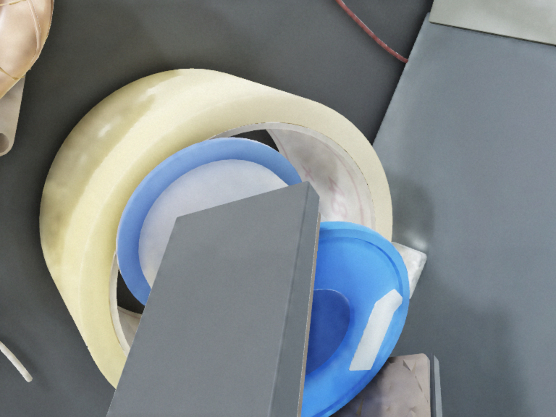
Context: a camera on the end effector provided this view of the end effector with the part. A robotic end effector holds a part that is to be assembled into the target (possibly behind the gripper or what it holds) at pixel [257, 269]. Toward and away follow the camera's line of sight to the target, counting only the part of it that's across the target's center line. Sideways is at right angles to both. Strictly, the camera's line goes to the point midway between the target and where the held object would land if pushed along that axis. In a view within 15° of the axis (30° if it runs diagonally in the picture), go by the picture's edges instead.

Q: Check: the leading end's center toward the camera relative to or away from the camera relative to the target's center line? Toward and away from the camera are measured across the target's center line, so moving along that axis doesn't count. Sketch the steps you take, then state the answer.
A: Leading end at (216, 231), target at (257, 269)
Gap along the axis ≈ 7.5 mm
Pushed straight in, it lands at (204, 221)
Its miss has a component of 71.8 px toward the camera
Scale that way ≈ 3.07 px/mm
Offset = 71.8 / 3.07 = 23.4 mm
So: Toward

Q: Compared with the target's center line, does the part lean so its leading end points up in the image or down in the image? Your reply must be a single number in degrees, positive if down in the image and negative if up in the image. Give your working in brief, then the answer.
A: Leading end at (216, 231)
10 mm back along its center line: (232, 251)
If it were straight, that would be at (234, 246)
The difference has a component of 4.8 px down in the image
At about 4.31 px/mm, that's 4.8 / 4.31 = 1.1 mm
Its back end leans asin(1.1 / 10) = 6° that way, so its leading end points up in the image
So: -6
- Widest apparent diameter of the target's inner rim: 290 px
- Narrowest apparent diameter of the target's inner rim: 228 px
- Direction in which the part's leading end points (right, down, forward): [-0.46, -0.44, 0.77]
